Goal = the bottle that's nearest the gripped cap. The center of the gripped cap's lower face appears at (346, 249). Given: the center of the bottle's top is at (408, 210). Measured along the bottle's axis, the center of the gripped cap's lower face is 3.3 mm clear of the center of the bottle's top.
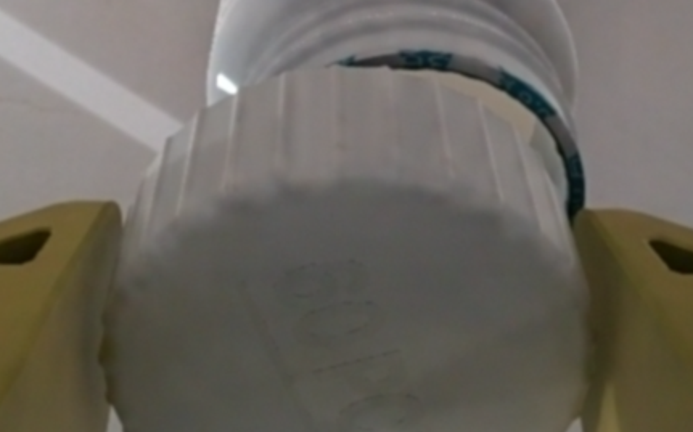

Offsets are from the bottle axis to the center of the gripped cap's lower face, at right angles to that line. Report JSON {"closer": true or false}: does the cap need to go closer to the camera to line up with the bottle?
{"closer": true}
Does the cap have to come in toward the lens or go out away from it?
in
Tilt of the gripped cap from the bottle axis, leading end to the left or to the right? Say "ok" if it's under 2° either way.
ok
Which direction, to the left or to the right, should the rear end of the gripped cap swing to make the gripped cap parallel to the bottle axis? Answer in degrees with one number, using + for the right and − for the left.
+1
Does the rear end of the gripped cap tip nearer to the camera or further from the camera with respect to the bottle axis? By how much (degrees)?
further, 1°
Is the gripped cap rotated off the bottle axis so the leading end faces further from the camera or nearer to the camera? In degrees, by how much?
nearer, 1°
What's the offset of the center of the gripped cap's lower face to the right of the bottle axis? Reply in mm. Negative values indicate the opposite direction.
-6.4
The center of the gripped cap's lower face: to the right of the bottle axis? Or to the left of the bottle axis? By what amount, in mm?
left, 6.4 mm
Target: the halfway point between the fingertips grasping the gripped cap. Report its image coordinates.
(347, 233)
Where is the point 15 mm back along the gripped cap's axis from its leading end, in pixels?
(349, 374)
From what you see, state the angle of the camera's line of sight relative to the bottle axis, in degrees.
39°
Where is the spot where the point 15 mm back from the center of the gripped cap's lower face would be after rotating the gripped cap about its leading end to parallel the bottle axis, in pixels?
(350, 372)
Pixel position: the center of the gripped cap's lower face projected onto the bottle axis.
(411, 232)
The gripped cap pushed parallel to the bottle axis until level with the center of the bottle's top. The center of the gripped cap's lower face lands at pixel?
(345, 227)
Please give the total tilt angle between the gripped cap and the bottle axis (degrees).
1°
